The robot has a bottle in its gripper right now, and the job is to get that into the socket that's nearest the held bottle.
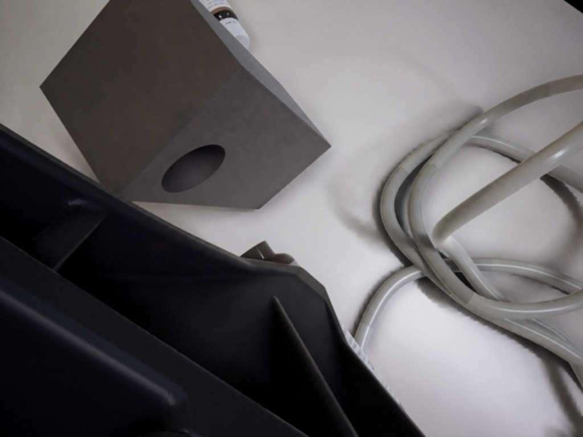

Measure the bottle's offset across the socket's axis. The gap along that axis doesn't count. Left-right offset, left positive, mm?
2.5 mm
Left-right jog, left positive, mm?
-2.5 mm
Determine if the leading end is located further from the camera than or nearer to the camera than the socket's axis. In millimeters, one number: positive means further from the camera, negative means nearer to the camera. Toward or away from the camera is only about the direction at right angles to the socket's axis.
-1.6
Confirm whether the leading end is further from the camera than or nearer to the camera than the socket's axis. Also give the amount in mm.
Nearer, 1.6 mm
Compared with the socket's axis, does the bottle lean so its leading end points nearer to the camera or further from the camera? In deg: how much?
Nearer, 5°
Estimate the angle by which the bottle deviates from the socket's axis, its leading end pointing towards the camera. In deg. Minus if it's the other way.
5
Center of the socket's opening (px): (194, 169)
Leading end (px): (245, 255)
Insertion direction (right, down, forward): [-0.59, -0.78, 0.20]
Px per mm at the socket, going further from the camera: 1.3
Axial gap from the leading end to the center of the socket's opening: 35.6 mm
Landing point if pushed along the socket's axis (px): (187, 171)
